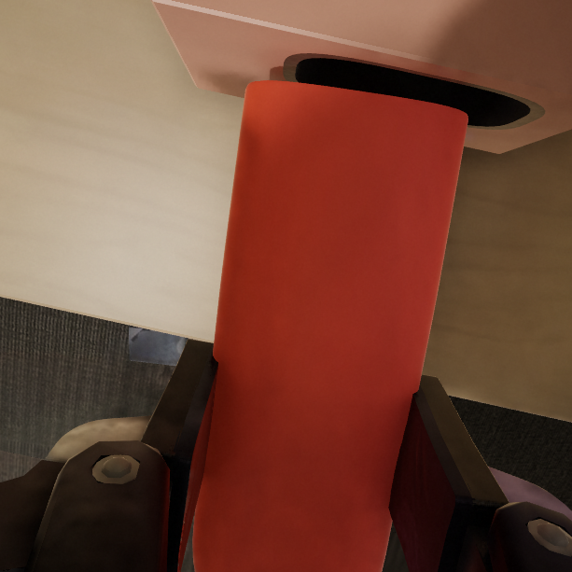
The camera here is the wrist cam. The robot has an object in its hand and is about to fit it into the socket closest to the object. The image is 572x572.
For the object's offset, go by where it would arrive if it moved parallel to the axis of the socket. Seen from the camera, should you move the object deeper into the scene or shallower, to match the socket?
Deeper
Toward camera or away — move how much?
3.6 mm away from the camera.
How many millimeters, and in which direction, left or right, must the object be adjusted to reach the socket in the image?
9.2 mm, right
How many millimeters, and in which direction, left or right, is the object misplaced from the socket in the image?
9.2 mm, left
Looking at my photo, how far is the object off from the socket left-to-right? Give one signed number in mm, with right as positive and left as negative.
-9.2 mm
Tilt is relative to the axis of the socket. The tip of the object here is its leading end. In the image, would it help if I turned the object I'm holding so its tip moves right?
Yes
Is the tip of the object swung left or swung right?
It's swung left.
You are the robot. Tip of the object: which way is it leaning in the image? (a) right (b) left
b
